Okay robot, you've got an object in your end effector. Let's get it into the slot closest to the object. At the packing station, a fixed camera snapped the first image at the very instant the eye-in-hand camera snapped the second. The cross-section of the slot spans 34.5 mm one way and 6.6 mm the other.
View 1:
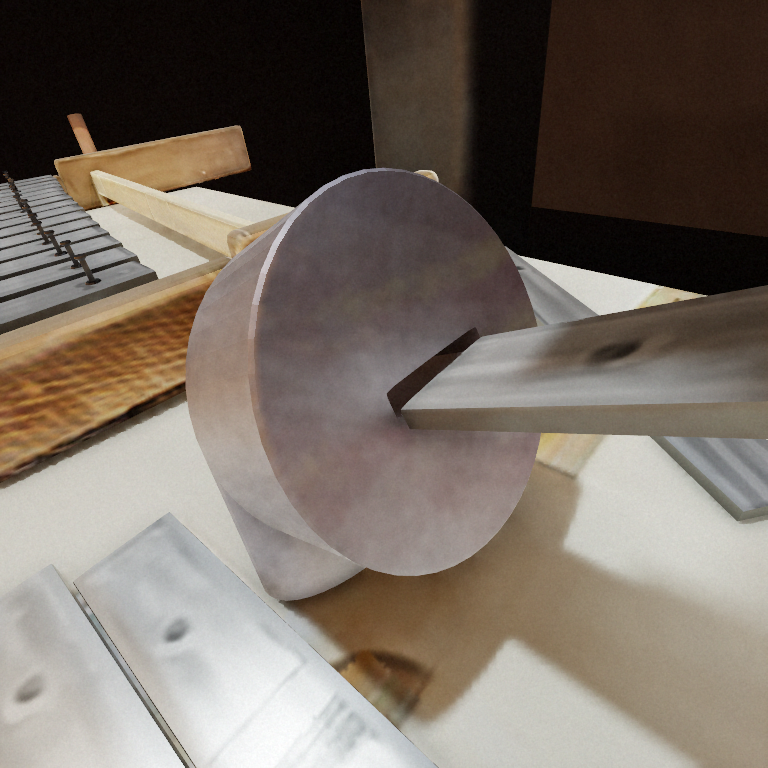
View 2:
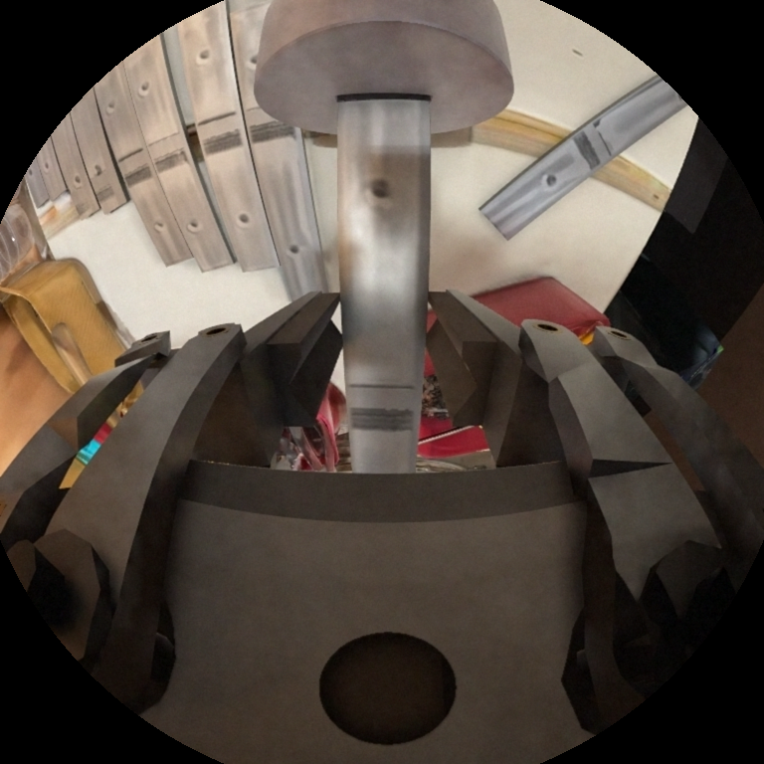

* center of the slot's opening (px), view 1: (440, 367)
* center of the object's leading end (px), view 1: (448, 377)
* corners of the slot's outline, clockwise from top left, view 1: (384, 392), (475, 324), (484, 348), (397, 419)
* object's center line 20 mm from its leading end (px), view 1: (525, 370)
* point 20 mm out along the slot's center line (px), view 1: (515, 357)
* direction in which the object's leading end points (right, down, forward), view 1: [-0.63, 0.06, 0.77]
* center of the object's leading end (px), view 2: (383, 102)
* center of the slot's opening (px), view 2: (384, 96)
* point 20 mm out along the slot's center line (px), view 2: (384, 140)
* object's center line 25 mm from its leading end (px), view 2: (384, 158)
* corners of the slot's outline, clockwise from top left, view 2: (334, 95), (433, 94), (430, 102), (336, 102)
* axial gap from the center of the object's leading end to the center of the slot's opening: 1.4 mm
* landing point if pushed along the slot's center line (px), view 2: (383, 99)
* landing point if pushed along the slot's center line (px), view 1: (444, 378)
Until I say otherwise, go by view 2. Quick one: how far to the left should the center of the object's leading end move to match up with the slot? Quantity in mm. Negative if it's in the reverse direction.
-0.1
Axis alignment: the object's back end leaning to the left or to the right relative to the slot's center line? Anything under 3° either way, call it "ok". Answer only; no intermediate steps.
ok
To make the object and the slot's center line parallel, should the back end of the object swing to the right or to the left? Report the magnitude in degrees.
right, 1°
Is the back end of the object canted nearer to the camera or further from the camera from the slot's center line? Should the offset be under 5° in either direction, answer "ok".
ok
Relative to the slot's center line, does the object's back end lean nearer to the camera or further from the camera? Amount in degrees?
0°
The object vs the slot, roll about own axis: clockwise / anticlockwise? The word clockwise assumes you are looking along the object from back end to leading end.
anticlockwise
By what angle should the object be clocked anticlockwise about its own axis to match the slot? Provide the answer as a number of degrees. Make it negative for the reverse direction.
-3
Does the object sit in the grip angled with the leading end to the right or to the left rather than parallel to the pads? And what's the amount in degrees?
right, 1°
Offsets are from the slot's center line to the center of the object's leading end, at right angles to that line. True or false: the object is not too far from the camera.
False
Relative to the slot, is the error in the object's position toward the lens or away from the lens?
Away from the lens
